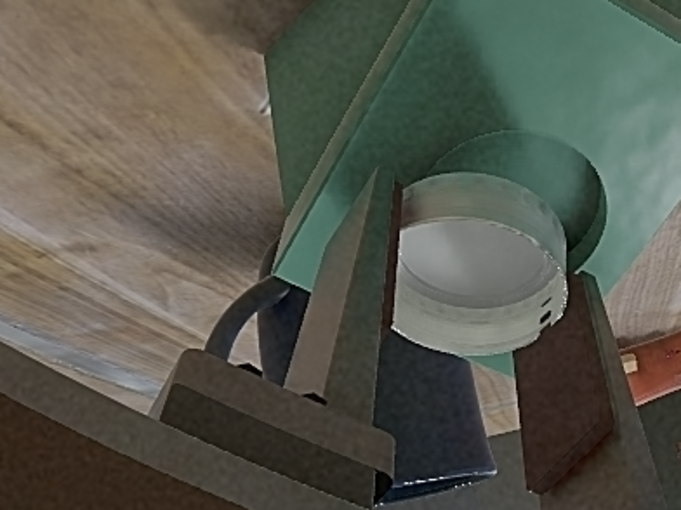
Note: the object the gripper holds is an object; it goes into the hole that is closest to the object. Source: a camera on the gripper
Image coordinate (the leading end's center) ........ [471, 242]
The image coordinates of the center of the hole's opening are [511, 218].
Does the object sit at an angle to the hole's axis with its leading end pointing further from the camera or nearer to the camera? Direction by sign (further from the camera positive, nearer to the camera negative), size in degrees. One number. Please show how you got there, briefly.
Leading end at [471, 242]
10 mm back along its center line: [466, 278]
If it were straight, that would be at [473, 271]
The difference has a component of 7.8 px further from the camera
At about 4.23 px/mm, that's 7.8 / 4.23 = 1.8 mm
Its back end leans asin(1.8 / 10) = 10° that way, so its leading end points nearer to the camera
Answer: -10

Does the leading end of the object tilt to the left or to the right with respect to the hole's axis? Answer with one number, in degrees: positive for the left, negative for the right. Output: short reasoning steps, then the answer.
Leading end at [471, 242]
10 mm back along its center line: [466, 278]
If it were straight, that would be at [473, 271]
The difference has a component of 7.6 px to the left
At about 5.23 px/mm, that's 7.6 / 5.23 = 1.5 mm
Its back end leans asin(1.5 / 10) = 9° that way, so its leading end points to the right
Answer: -9

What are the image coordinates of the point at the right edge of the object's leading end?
[566, 241]

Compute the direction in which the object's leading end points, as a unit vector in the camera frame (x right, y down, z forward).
[0.12, -0.59, 0.80]

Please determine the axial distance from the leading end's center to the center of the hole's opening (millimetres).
8.6 mm

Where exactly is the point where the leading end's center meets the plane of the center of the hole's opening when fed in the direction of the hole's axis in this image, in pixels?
[469, 220]

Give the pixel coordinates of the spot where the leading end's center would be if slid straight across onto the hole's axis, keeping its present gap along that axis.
[514, 240]
